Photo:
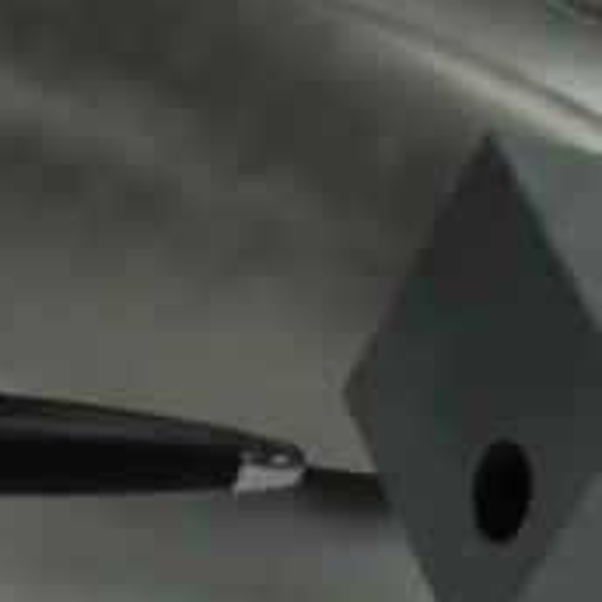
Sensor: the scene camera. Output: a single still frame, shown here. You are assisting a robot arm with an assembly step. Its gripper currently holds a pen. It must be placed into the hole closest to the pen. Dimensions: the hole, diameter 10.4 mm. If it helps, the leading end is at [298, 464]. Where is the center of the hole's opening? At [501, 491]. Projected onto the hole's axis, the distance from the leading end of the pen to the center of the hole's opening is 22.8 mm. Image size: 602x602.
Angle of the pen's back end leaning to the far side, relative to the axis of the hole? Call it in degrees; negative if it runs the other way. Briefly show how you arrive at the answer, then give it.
If it were straight, the pen would be seen about 62° from end-on
It's seen about 64° from end-on
Its back end leans 64 - 62 = 2° to the far side, so its leading end points to the near side
So: 2

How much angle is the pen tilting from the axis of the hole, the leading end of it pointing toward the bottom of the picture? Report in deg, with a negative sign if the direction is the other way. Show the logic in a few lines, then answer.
Leading end at [298, 464]
20 mm back along its center line: [77, 451]
If it were straight, that would be at [81, 439]
The difference has a component of 11.8 px toward the bottom of the picture
At about 11.74 px/mm, that's 11.8 / 11.74 = 1.0 mm
Its back end leans asin(1.0 / 20) = 3° that way, so its leading end points toward the top of the picture
So: -3

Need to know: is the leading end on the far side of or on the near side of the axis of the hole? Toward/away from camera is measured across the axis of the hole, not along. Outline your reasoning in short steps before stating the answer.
Leading end at [298, 464], hole at [501, 491]
Gap along the axis ≈ 22.8 mm
Pushed straight in, it lands at [511, 488]
Its miss has a component of 9.6 px to the near side
Scale that way ≈ 5.58 px/mm
Offset = 9.6 / 5.58 = 1.7 mm
So: Near side
